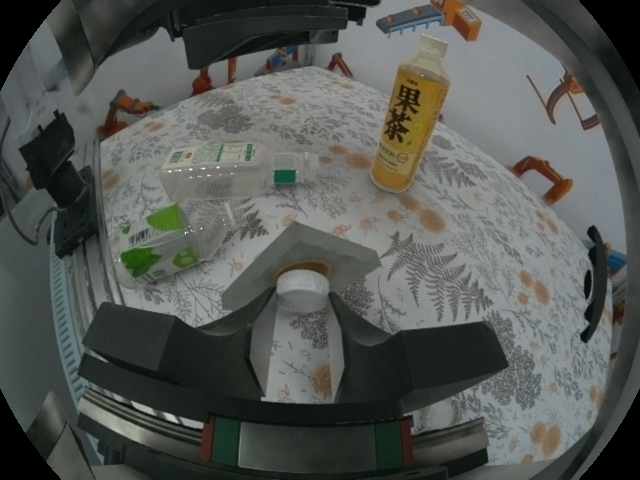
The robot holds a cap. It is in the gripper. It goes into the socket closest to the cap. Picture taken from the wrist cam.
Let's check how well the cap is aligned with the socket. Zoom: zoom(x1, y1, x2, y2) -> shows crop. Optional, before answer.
zoom(250, 230, 350, 330)
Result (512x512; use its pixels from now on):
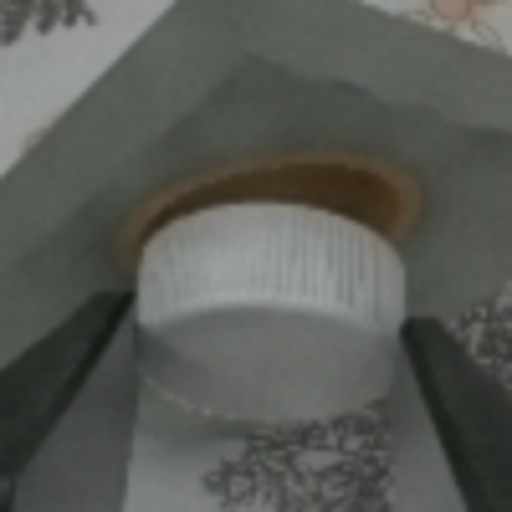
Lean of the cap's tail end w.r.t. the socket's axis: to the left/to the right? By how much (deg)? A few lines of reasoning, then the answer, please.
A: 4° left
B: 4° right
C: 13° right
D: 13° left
Leading end at [272, 277]
10 mm back along its center line: [268, 347]
If it were straight, that would be at [287, 350]
The difference has a component of 18.1 px to the left
At about 8.29 px/mm, that's 18.1 / 8.29 = 2.2 mm
Its tail end leans asin(2.2 / 10) = 13° that way, so its leading end points to the right
Answer: D
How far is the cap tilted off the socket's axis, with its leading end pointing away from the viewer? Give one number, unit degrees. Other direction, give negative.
+8
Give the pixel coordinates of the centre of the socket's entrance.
[270, 233]
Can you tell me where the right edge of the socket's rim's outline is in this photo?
[401, 206]
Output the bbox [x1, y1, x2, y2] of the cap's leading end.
[141, 202, 403, 339]
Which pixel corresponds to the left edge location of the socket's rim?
[138, 259]
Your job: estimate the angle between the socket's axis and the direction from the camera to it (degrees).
64
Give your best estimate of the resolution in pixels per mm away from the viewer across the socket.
3.5
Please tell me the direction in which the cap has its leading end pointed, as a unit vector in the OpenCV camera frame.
[0.01, -0.75, 0.67]
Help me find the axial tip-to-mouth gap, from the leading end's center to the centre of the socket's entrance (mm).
4.5
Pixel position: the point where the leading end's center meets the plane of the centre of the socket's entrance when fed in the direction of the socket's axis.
[265, 244]
